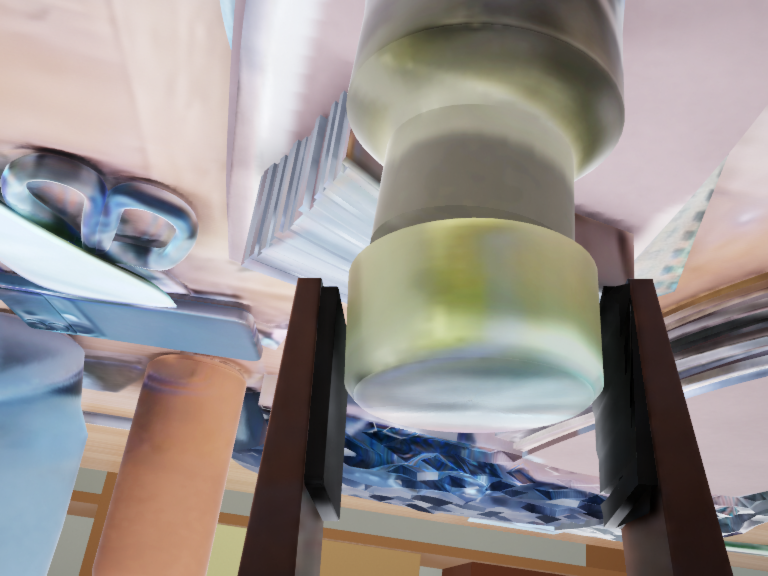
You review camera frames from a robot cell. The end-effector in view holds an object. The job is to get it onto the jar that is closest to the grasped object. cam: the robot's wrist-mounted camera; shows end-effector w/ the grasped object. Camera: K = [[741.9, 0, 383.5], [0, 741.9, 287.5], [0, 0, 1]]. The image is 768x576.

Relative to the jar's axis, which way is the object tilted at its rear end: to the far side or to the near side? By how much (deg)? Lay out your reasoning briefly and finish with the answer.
Leading end at (471, 284)
20 mm back along its center line: (473, 384)
If it were straight, that would be at (462, 384)
The difference has a component of 0.5 px to the near side
At about 1.74 px/mm, that's 0.5 / 1.74 = 0.3 mm
Its rear end leans asin(0.3 / 20) = 1° that way, so its leading end points to the far side
Answer: 1 degree to the near side
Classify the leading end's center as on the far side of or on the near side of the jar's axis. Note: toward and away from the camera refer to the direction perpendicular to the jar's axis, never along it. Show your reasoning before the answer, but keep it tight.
Leading end at (471, 284), jar at (470, 258)
Gap along the axis ≈ 4.1 mm
Pushed straight on, it lands at (472, 265)
Its miss has a component of 6.4 px to the far side
Scale that way ≈ 2.4 px/mm
Offset = 6.4 / 2.4 = 2.7 mm
Answer: Far side
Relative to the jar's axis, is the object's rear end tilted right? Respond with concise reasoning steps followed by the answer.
Leading end at (471, 284)
20 mm back along its center line: (473, 384)
If it were straight, that would be at (462, 384)
The difference has a component of 10.2 px right
At about 5.62 px/mm, that's 10.2 / 5.62 = 1.8 mm
Its rear end leans asin(1.8 / 20) = 5° that way, so its leading end points left
Answer: Yes
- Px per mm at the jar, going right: 5.3
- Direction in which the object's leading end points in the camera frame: [0.03, -0.90, 0.44]
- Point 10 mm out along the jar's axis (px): (466, 306)
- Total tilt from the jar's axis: 5 degrees
